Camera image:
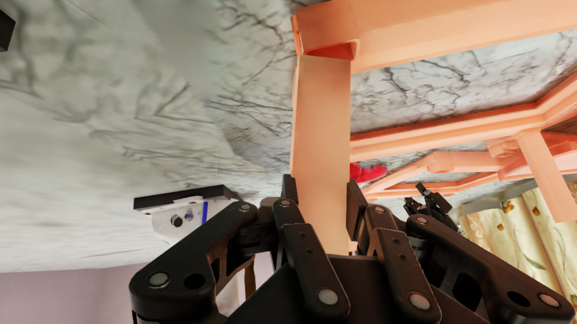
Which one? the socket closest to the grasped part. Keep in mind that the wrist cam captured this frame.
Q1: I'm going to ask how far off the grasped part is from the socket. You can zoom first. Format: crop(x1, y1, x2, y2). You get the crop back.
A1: crop(180, 0, 490, 310)
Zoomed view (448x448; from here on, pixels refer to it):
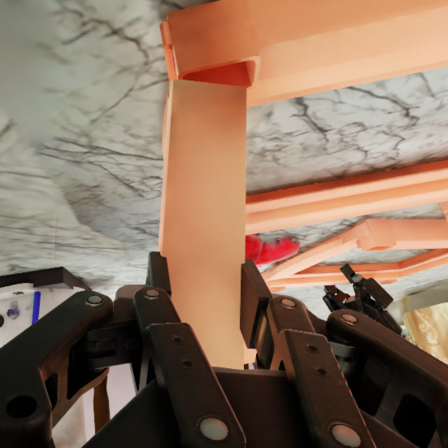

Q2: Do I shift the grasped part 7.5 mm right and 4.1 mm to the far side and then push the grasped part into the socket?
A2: No. Tilt the grasped part's tail end 12° right and 3° to the near side, pivoting on its leading end. Turn it 14° counterclockwise, as seen from its tail end. Then make that move, and slide it straight in.
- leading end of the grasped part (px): x=206, y=95
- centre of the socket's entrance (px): x=218, y=81
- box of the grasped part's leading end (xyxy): [167, 78, 248, 110]
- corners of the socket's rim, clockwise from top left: x=181, y=74, x=256, y=58, x=253, y=86, x=184, y=101
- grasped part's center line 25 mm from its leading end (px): x=204, y=141
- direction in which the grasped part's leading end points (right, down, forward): [0.07, -0.96, 0.25]
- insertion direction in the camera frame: [-0.13, -0.93, 0.35]
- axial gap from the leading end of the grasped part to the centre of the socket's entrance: 9.6 mm
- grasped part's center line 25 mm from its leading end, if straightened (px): x=215, y=138
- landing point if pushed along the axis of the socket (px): x=202, y=79
